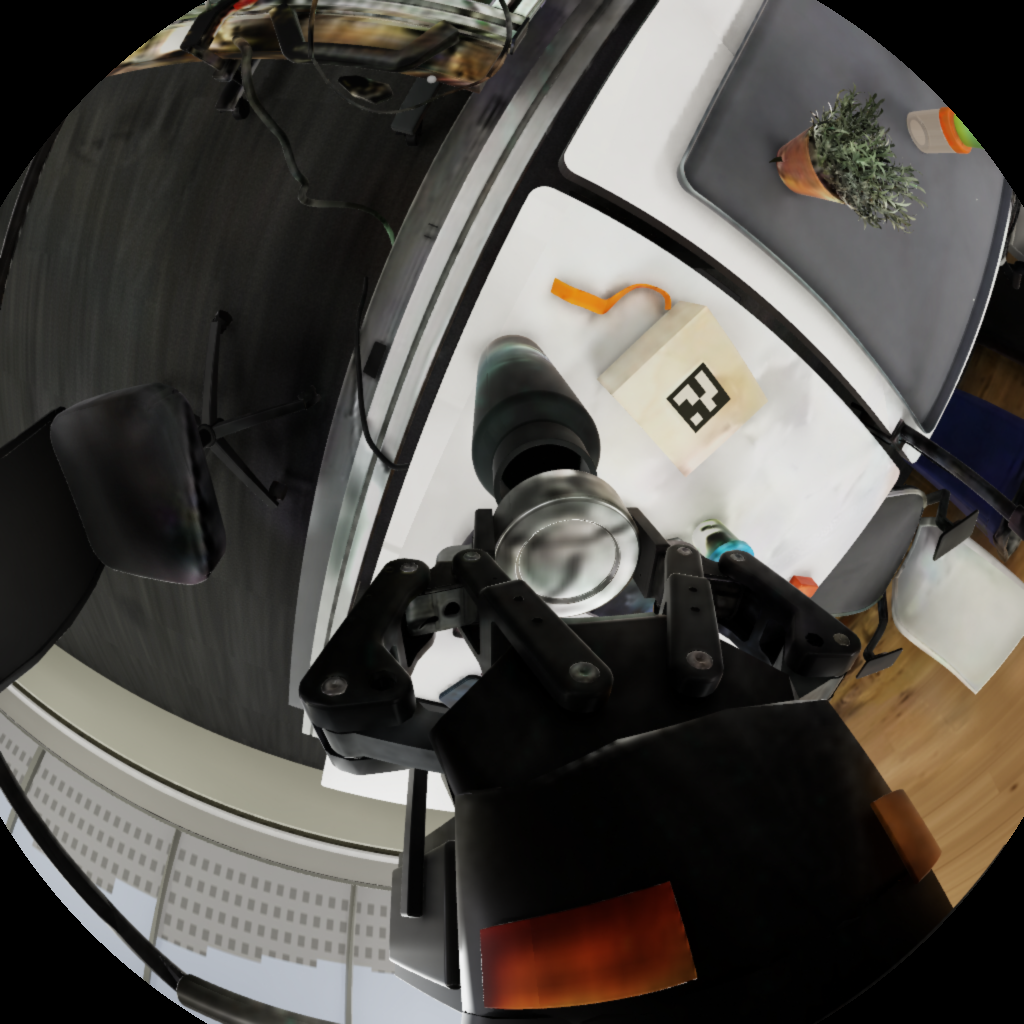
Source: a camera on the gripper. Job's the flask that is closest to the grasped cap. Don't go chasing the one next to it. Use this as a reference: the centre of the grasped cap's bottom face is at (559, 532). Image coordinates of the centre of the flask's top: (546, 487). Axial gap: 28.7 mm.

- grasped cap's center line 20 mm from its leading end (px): (568, 561)
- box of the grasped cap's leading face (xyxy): [489, 468, 625, 584]
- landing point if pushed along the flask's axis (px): (549, 496)
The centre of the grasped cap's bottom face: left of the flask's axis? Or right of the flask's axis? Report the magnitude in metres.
0.000 m
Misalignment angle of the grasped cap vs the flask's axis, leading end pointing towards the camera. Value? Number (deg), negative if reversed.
-1
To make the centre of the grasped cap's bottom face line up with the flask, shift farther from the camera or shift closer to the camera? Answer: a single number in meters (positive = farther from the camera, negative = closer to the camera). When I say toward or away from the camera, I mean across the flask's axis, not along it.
-0.005
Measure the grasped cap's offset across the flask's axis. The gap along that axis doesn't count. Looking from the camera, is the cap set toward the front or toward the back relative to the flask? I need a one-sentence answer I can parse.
It is set toward the back.
